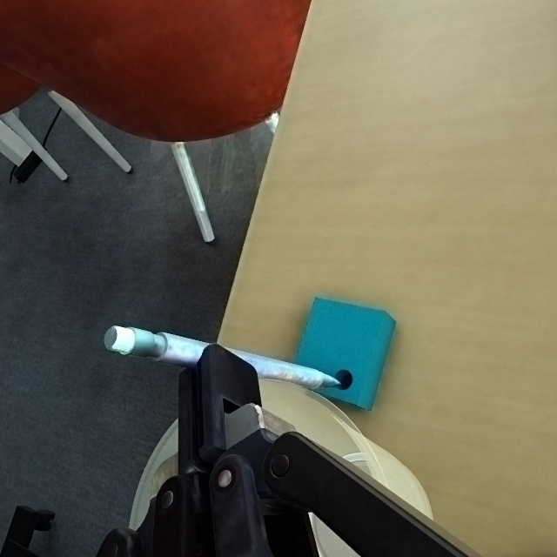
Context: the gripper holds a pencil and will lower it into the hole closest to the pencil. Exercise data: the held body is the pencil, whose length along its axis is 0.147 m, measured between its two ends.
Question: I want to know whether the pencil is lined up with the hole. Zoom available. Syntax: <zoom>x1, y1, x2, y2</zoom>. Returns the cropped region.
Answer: <zoom>280, 340, 380, 440</zoom>
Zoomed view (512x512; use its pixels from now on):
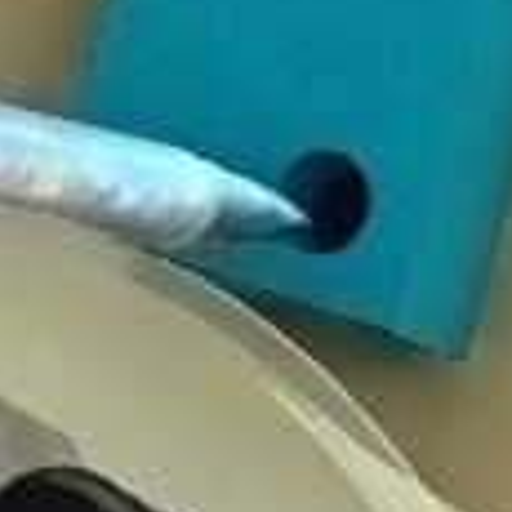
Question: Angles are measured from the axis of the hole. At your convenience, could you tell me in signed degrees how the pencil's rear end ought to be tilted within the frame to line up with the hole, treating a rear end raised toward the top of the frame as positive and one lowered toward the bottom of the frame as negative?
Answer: +5°
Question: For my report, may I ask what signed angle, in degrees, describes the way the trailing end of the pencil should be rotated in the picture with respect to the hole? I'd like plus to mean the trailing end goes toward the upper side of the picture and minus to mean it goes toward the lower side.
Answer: +5°
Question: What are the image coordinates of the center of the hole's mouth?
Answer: (320, 201)
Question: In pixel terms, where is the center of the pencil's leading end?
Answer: (309, 226)
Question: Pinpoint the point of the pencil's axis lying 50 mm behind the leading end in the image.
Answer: (65, 170)
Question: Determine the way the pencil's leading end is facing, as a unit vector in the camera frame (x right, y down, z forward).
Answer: [0.52, 0.28, 0.81]
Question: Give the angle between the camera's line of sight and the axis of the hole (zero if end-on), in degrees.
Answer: 24°
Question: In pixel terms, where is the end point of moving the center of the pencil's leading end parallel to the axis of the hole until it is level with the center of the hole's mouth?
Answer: (315, 229)
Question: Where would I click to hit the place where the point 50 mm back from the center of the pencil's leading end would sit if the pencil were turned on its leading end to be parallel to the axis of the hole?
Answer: (84, 121)
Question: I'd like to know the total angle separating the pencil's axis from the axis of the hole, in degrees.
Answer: 5°
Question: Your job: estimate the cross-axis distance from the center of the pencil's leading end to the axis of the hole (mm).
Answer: 2.8 mm
